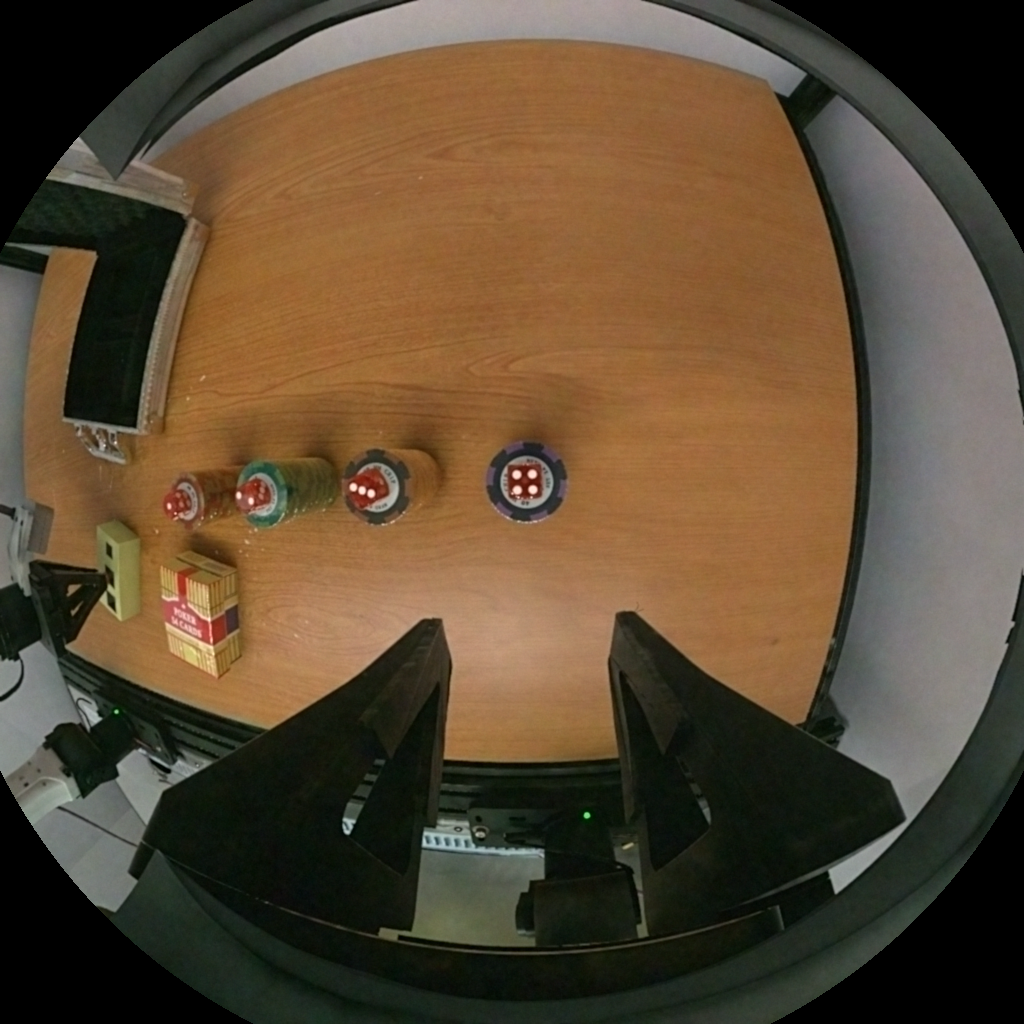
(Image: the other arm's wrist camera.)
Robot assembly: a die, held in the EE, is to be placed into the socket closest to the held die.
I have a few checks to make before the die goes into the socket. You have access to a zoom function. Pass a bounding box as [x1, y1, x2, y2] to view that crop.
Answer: [60, 530, 160, 630]
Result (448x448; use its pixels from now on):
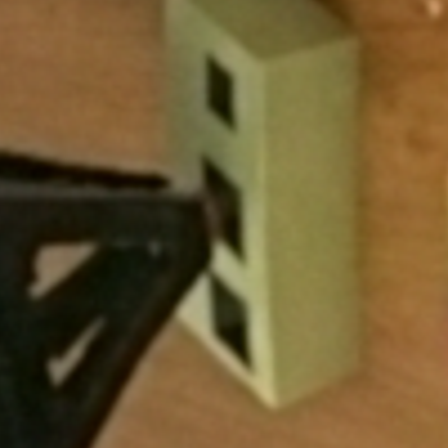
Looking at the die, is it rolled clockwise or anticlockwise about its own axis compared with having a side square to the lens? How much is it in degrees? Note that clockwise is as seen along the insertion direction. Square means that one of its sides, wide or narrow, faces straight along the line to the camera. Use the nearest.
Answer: Can't tell exactly from this view: somewhere between 34 deg clockwise and 3 deg clockwise. A closer look or another angle would help.
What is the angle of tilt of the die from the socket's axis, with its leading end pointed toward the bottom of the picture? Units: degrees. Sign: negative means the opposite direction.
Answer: -2
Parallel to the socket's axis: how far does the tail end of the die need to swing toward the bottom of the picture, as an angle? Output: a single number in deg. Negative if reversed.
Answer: -2
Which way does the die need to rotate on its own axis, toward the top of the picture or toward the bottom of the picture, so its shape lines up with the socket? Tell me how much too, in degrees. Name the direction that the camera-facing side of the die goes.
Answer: Hard to tell from this view: probably between 3 deg up and 28 deg down. I'd look again from closer, or from another side.
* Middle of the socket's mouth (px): (223, 209)
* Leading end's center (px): (205, 214)
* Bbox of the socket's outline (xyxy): [203, 157, 243, 261]
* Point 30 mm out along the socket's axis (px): (131, 243)
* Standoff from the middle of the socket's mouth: 5.7 mm
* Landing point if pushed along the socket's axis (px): (222, 208)
